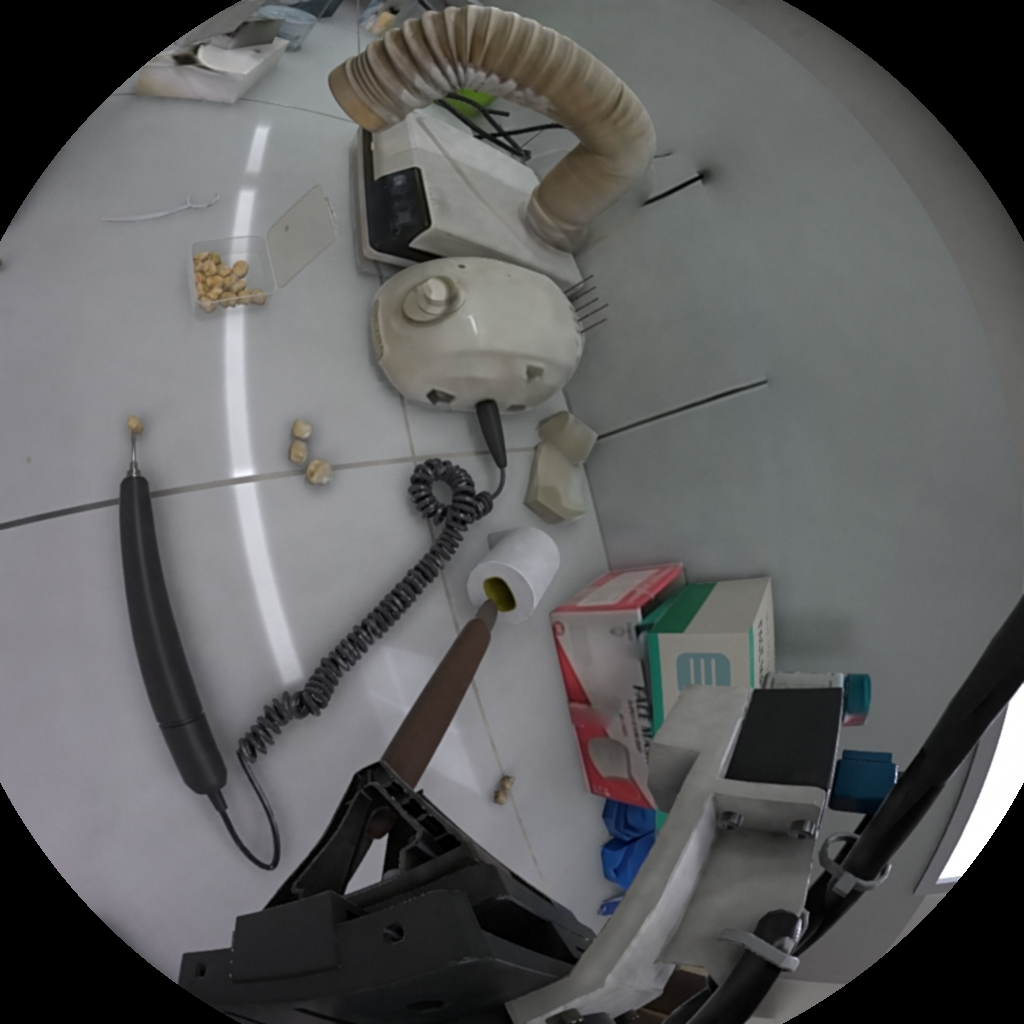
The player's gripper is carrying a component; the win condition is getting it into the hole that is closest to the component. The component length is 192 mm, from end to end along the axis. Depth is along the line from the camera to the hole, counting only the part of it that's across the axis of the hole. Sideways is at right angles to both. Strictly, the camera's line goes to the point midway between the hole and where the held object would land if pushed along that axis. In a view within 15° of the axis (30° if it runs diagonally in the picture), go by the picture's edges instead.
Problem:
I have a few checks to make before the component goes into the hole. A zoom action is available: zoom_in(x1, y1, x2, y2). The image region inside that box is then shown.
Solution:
zoom_in(420, 540, 550, 670)
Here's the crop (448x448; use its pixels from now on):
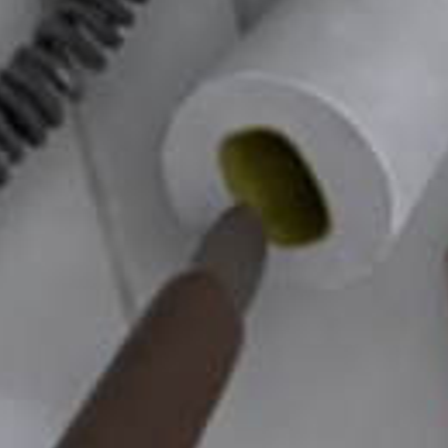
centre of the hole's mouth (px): [274, 188]
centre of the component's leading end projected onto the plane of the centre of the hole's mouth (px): [261, 213]
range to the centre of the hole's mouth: 23.7 cm
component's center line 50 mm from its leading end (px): [149, 410]
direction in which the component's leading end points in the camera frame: [0.27, -0.37, 0.89]
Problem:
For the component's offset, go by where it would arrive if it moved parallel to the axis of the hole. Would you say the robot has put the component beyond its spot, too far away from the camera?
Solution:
Yes
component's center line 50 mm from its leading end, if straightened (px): [118, 397]
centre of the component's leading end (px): [256, 220]
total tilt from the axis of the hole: 6°
